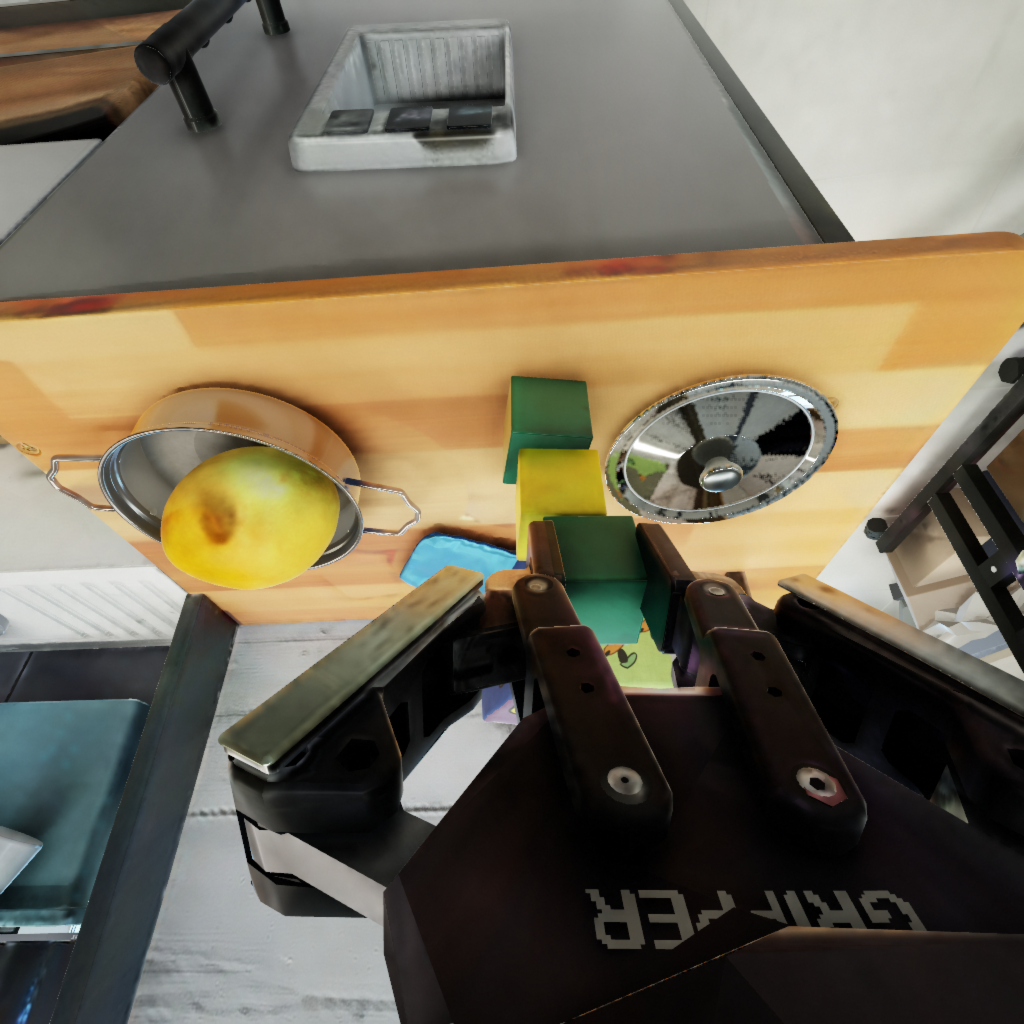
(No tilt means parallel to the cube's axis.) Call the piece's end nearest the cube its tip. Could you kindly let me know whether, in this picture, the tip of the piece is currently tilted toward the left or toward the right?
The tip is tilted toward the left.
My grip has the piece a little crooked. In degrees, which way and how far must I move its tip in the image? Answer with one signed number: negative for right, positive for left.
-3.0°
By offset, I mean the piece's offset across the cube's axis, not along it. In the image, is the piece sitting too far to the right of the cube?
Yes
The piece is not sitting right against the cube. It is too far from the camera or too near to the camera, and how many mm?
Too near to the camera, by 3 mm.
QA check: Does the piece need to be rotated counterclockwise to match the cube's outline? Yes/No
No
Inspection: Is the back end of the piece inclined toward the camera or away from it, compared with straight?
The back end is inclined 15.9° toward the camera.
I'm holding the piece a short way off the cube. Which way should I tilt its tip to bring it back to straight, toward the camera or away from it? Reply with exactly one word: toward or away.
toward
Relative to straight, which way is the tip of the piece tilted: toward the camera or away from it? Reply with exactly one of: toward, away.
away
